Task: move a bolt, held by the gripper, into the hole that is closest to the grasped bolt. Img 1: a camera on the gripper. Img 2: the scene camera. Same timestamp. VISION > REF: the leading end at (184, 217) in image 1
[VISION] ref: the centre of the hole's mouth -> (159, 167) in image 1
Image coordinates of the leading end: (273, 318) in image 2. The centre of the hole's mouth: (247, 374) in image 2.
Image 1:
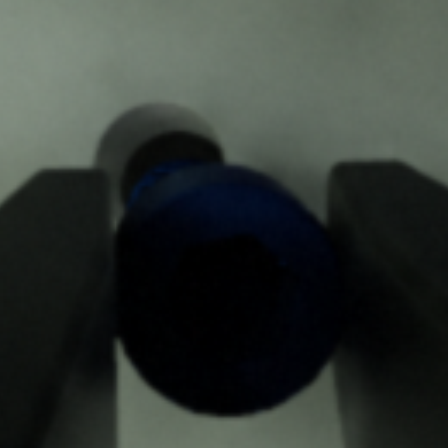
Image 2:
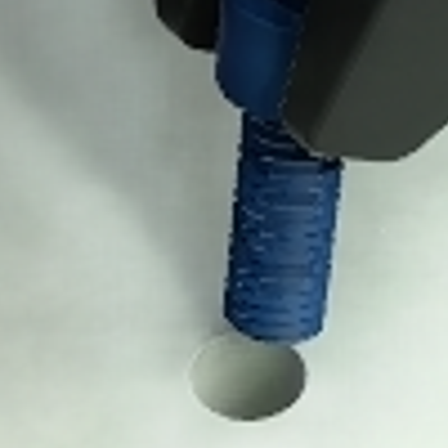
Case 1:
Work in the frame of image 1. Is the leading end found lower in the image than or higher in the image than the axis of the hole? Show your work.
Leading end at (184, 217), hole at (159, 167)
Gap along the axis ≈ 2.5 mm
Pushed straight in, it lands at (187, 220)
Its miss has a component of 53.6 px toward the bottom of the picture
Scale that way ≈ 14.49 px/mm
Offset = 53.6 / 14.49 = 3.7 mm
Final answer: lower

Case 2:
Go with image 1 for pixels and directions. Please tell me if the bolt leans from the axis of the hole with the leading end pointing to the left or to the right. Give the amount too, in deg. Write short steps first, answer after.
Leading end at (184, 217)
20 mm back along its center line: (215, 271)
If it were straight, that would be at (152, 184)
The difference has a component of 60.3 px to the right
At about 17.23 px/mm, that's 60.3 / 17.23 = 3.5 mm
Its tail end leans asin(3.5 / 20) = 10° that way, so its leading end points to the left
Final answer: 10° left

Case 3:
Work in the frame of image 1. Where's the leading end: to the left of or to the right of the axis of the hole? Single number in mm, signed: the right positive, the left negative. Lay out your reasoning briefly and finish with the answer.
Leading end at (184, 217), hole at (159, 167)
Gap along the axis ≈ 2.5 mm
Pushed straight in, it lands at (187, 220)
Its miss has a component of 27.8 px to the right
Scale that way ≈ 14.34 px/mm
Offset = 27.8 / 14.34 = 1.9 mm
Final answer: 1.9

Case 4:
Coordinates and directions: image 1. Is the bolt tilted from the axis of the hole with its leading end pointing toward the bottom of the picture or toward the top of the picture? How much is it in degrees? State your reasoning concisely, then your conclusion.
Leading end at (184, 217)
20 mm back along its center line: (215, 271)
If it were straight, that would be at (152, 184)
The difference has a component of 86.6 px toward the bottom of the picture
At about 17.48 px/mm, that's 86.6 / 17.48 = 5.0 mm
Its tail end leans asin(5.0 / 20) = 14° that way, so its leading end points toward the top of the picture
Final answer: 14° up
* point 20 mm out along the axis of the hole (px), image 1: (124, 127)
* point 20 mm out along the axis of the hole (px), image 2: (242, 197)
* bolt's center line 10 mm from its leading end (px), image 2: (285, 208)
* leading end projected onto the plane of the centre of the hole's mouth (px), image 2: (273, 339)

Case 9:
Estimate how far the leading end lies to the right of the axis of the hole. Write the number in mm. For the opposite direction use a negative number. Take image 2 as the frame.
2.1

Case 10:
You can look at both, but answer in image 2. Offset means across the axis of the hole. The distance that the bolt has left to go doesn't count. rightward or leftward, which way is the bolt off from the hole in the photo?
rightward

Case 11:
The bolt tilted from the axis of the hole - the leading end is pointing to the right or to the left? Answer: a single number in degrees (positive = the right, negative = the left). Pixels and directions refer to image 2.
-7

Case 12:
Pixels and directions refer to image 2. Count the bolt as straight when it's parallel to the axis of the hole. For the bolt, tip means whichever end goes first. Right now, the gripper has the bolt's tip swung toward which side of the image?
Left
